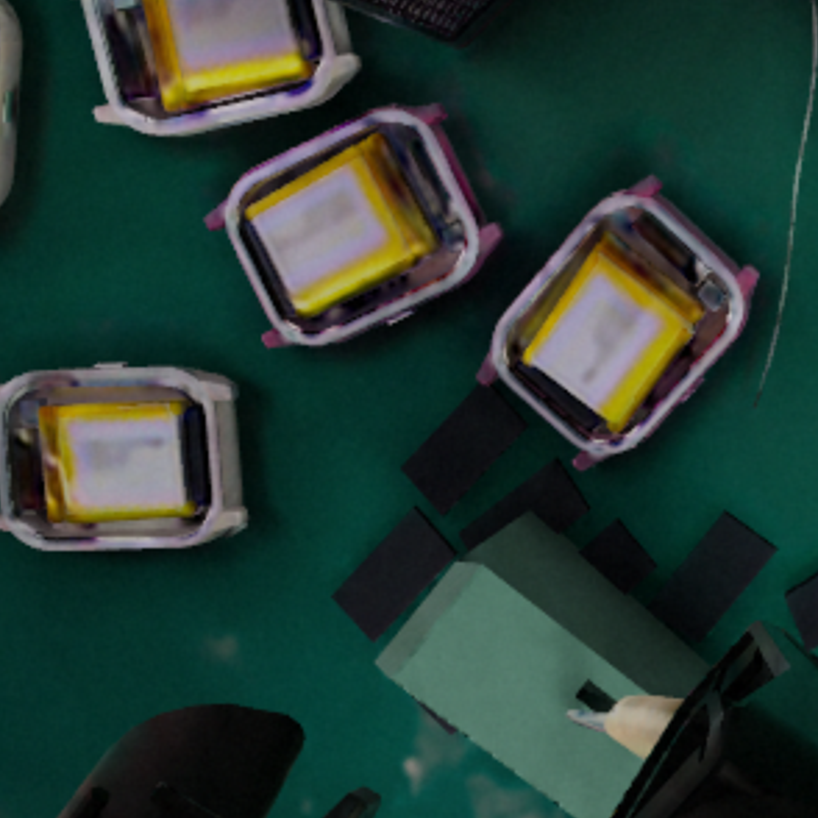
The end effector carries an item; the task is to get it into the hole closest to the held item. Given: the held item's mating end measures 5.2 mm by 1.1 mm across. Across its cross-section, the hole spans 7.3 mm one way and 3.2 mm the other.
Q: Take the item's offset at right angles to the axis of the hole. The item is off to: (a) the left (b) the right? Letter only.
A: a

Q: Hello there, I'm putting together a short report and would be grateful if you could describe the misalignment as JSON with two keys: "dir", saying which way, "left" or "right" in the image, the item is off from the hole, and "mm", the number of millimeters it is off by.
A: {"dir": "left", "mm": 4}

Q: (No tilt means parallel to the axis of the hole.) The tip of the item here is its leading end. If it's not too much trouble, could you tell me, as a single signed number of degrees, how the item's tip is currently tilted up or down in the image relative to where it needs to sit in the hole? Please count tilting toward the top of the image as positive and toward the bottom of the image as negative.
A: -3°

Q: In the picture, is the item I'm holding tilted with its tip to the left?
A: Yes

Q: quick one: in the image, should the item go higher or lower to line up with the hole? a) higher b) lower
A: a
